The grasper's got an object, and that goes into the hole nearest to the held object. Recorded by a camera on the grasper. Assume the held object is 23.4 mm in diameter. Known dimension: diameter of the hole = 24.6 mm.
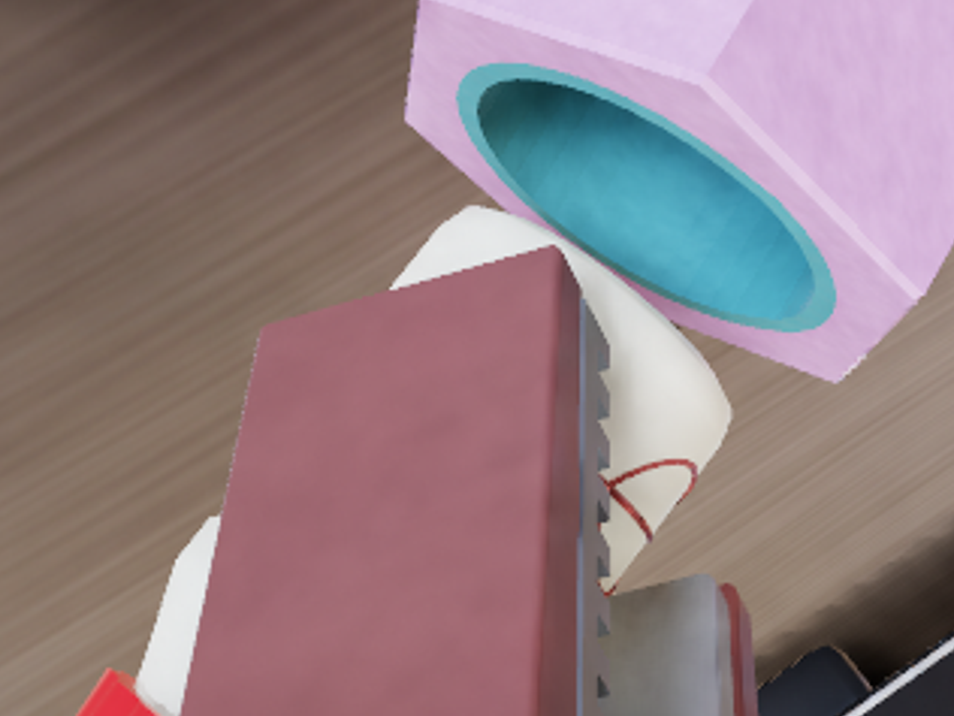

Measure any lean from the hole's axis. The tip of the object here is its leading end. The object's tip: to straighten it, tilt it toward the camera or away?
Away, by 7.5°.
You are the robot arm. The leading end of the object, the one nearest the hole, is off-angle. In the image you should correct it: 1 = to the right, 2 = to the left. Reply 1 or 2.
2
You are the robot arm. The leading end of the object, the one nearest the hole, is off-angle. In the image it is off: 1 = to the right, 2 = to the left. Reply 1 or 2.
1
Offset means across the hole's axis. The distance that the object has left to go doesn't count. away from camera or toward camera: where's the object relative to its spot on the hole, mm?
away from camera, 6.3 mm
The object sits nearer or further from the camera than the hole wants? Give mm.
Further, 6.3 mm.
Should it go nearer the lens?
Yes
